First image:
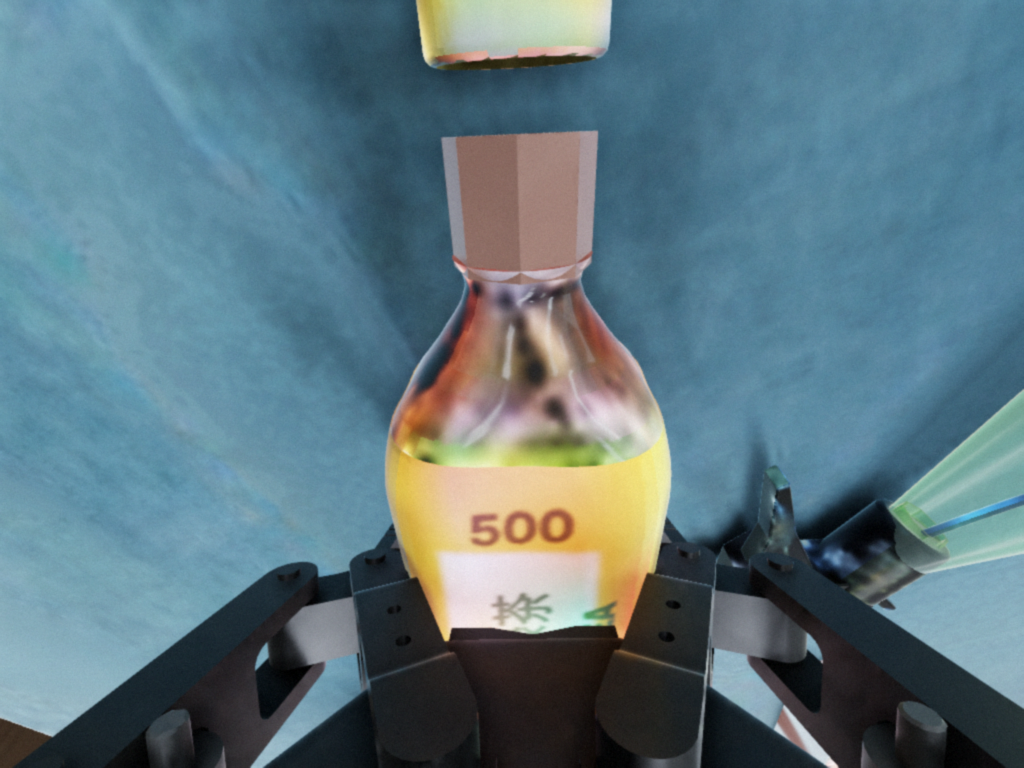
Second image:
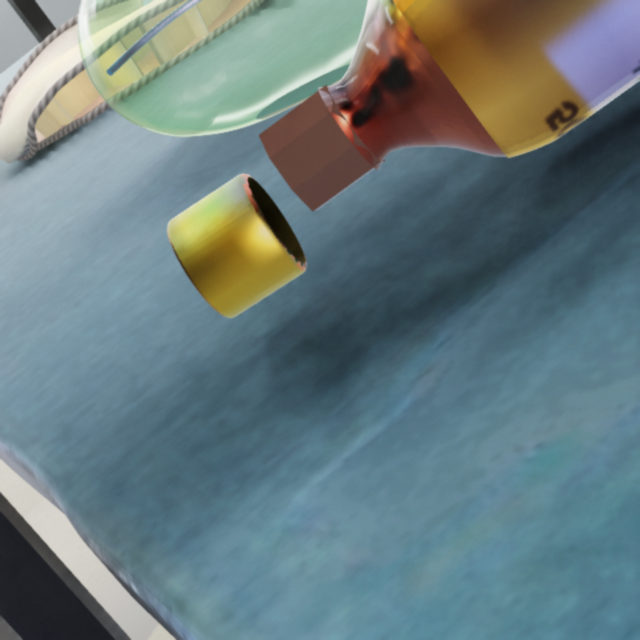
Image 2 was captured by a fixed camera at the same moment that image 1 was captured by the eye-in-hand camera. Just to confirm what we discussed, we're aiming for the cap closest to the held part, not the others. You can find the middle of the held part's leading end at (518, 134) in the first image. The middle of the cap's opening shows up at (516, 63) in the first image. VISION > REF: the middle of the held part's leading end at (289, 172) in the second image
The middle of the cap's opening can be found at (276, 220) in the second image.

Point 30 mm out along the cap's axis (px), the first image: (521, 232)
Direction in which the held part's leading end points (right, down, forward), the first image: [-0.04, -0.87, -0.50]
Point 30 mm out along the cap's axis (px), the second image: (366, 162)
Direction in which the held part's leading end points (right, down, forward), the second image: [-0.80, 0.57, 0.20]
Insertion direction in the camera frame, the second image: [-0.83, 0.53, 0.17]
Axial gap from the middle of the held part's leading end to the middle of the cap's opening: 10.7 mm
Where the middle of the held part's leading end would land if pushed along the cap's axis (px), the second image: (257, 193)
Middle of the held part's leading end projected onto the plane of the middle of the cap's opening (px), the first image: (516, 59)
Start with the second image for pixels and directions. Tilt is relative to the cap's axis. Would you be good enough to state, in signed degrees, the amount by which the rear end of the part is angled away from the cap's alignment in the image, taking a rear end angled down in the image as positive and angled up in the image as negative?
-3°
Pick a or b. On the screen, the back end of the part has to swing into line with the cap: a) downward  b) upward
a
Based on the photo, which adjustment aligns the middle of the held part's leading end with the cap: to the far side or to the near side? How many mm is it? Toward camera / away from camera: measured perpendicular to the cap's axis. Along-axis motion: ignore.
Far side, 2.8 mm
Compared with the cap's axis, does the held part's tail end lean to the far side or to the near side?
Near side
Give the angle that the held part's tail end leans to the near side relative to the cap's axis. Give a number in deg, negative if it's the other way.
2
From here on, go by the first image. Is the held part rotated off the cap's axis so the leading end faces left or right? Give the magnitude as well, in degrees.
Right, 1°
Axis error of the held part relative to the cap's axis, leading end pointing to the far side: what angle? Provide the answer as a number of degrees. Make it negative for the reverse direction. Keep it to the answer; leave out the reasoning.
3
